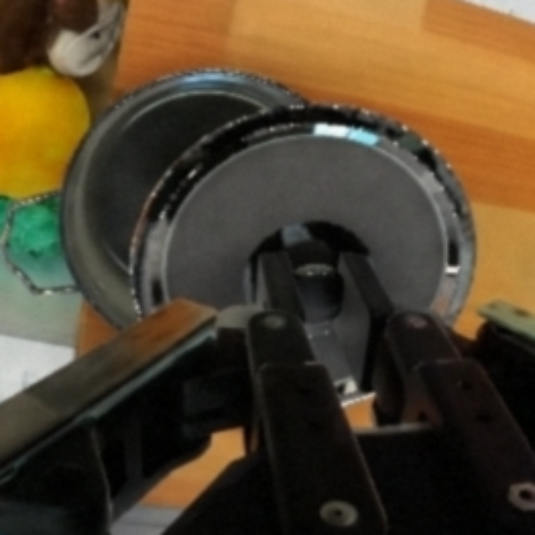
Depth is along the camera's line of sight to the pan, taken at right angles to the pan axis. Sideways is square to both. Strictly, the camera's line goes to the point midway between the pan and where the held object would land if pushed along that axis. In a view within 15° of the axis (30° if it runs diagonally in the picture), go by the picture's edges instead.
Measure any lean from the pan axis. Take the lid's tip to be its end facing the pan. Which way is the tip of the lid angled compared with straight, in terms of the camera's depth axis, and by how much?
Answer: Toward the camera, 2.5°
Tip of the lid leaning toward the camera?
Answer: Yes
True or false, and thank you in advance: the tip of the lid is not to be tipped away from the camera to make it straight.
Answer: False
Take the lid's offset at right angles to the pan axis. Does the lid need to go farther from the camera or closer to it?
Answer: Closer to the camera, by 13 mm.
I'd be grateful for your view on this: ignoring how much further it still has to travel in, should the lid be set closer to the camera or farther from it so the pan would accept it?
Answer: closer
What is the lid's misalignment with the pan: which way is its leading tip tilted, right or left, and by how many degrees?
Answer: Right, 5.7 degrees
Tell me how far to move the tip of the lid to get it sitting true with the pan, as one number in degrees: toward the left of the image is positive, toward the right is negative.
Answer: 5.7°
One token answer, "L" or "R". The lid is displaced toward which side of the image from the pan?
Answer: R
